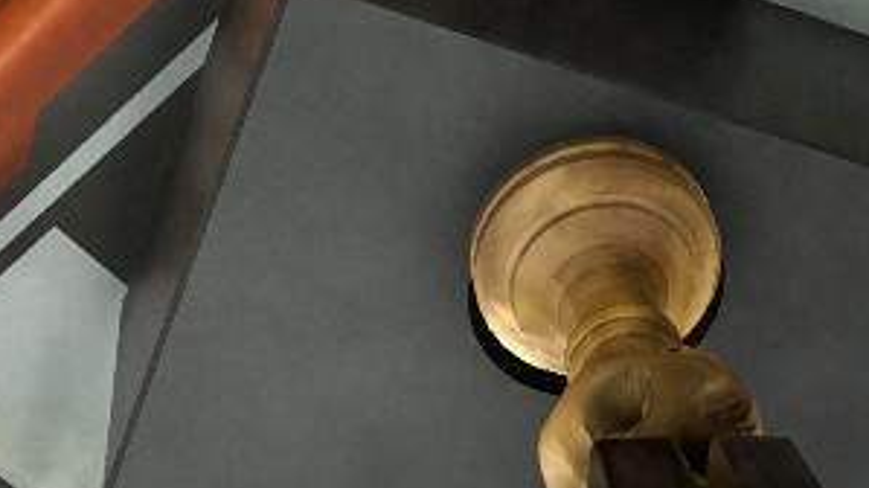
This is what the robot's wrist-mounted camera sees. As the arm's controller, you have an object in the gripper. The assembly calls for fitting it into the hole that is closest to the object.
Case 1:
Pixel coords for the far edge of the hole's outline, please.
[625, 391]
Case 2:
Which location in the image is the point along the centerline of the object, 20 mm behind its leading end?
[616, 331]
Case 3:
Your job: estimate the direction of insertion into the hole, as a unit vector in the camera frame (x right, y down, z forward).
[-0.04, -0.59, 0.80]
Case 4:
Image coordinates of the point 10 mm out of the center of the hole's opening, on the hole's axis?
[609, 336]
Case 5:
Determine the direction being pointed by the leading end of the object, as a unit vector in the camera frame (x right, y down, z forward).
[-0.03, -0.57, 0.82]
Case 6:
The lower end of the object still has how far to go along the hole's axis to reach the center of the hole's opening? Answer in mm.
0.7 mm
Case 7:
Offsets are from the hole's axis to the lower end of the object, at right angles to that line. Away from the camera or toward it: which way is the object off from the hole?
toward
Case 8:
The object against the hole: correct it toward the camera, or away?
away
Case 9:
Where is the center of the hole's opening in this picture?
[596, 291]
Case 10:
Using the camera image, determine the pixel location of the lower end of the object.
[589, 244]
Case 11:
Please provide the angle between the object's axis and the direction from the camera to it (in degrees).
29
